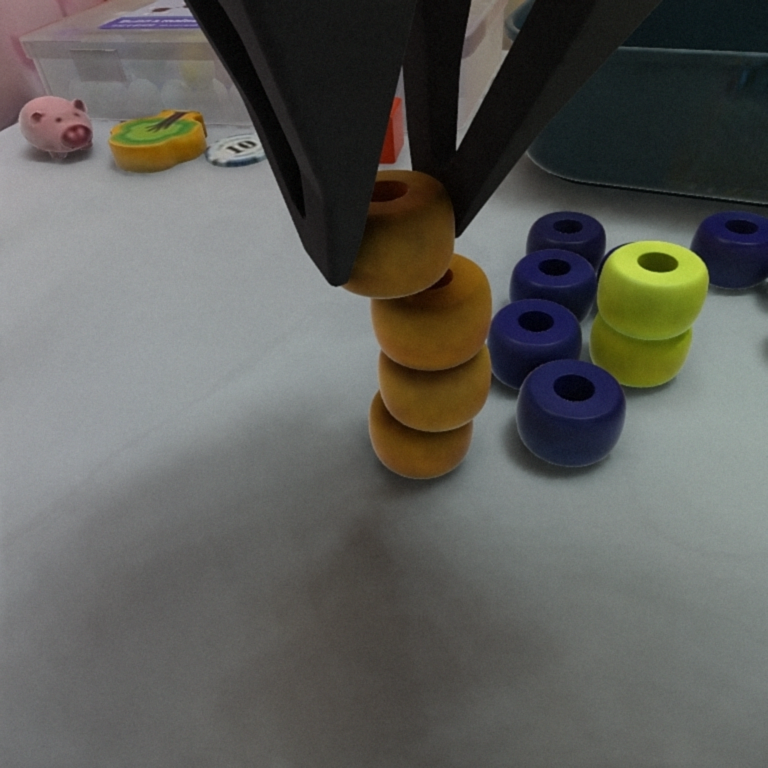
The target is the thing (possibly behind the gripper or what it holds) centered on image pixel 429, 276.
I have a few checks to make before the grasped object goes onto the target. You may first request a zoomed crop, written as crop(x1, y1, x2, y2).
crop(210, 100, 570, 460)
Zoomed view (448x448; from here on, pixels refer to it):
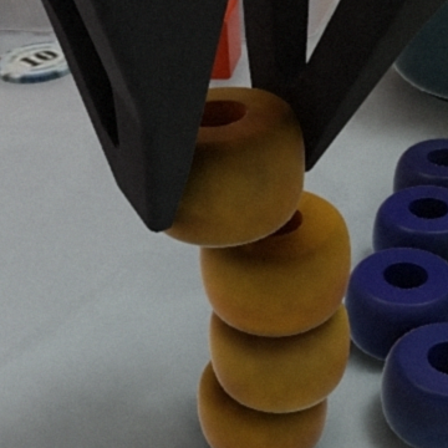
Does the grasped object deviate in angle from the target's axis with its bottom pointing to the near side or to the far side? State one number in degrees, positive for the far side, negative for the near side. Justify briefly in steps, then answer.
Bottom at (224, 213)
10 mm back along its center line: (219, 161)
If it were straight, that would be at (220, 162)
The difference has a component of 1.5 px to the far side
At about 2.9 px/mm, that's 1.5 / 2.9 = 0.5 mm
Its top leans asin(0.5 / 10) = 3° that way, so its bottom points to the near side
So: -3
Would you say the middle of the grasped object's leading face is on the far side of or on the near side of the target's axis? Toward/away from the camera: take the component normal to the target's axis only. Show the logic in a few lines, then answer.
Bottom at (224, 213), target at (273, 219)
Gap along the axis ≈ 3.7 mm
Pushed straight on, it lands at (226, 230)
Its miss has a component of 8.3 px to the near side
Scale that way ≈ 3.04 px/mm
Offset = 8.3 / 3.04 = 2.7 mm
So: near side
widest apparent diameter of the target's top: 137 px
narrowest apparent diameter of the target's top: 75 px
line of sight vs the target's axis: 57°
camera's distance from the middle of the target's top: 14.5 cm
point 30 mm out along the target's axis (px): (268, 56)
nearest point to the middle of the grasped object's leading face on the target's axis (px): (272, 201)
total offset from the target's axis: 9.1 mm
